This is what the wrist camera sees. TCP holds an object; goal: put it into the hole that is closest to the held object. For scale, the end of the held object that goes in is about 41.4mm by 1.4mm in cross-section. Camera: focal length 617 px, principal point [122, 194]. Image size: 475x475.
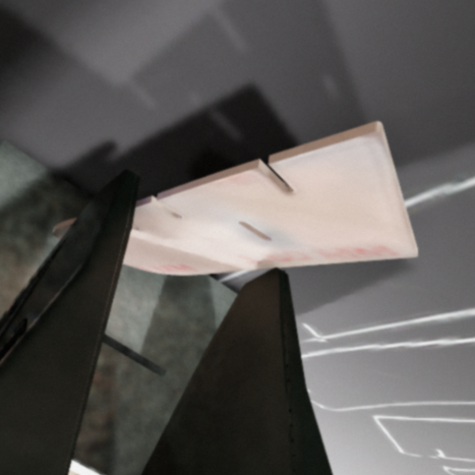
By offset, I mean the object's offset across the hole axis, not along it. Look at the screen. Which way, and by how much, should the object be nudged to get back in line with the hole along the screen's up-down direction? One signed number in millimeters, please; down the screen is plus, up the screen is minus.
+23.0 mm
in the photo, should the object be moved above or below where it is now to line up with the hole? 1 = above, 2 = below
2
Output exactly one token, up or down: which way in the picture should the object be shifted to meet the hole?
down
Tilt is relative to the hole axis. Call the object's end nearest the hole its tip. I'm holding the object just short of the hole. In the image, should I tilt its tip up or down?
Down
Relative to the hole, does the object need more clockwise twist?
Yes.
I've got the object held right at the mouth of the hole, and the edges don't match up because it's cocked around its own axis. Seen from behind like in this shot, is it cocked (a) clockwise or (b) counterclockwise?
b
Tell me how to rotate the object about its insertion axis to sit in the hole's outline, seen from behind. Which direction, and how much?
Clockwise, 14 degrees
